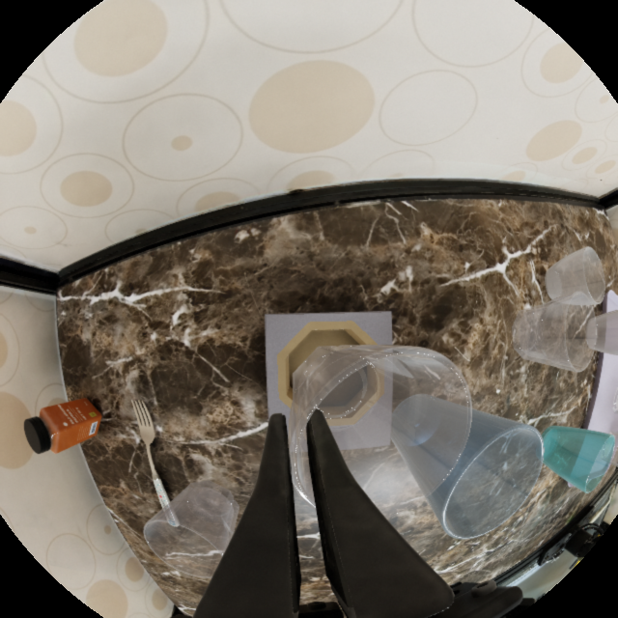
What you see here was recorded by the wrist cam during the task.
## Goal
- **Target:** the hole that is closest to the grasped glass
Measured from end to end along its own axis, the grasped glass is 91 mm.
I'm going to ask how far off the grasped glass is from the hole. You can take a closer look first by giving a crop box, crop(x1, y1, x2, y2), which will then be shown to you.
crop(250, 280, 470, 500)
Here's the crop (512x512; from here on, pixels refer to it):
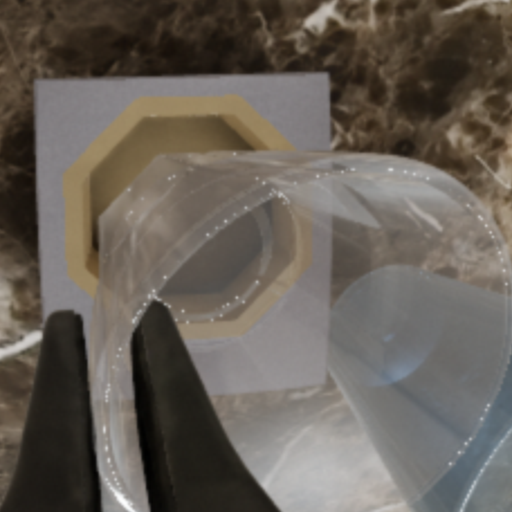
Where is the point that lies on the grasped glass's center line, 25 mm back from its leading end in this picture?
[224, 277]
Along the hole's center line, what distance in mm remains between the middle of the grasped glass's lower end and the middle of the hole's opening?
Hard to tell when looking along the axis: probably 0 to 20 mm. A look from the side would help.
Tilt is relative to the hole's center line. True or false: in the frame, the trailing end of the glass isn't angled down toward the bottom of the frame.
False
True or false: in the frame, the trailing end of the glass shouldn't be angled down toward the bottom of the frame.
True
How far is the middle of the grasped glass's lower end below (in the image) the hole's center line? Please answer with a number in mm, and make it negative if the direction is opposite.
8.0
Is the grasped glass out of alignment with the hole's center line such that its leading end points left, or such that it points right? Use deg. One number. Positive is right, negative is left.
-9
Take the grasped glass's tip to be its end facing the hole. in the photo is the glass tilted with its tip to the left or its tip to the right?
left
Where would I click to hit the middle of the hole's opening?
[191, 222]
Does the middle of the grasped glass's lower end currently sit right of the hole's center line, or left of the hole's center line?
Right
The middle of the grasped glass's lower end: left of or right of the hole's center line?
Right
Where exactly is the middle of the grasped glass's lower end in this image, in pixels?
[200, 251]
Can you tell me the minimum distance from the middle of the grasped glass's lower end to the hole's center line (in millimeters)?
8.3
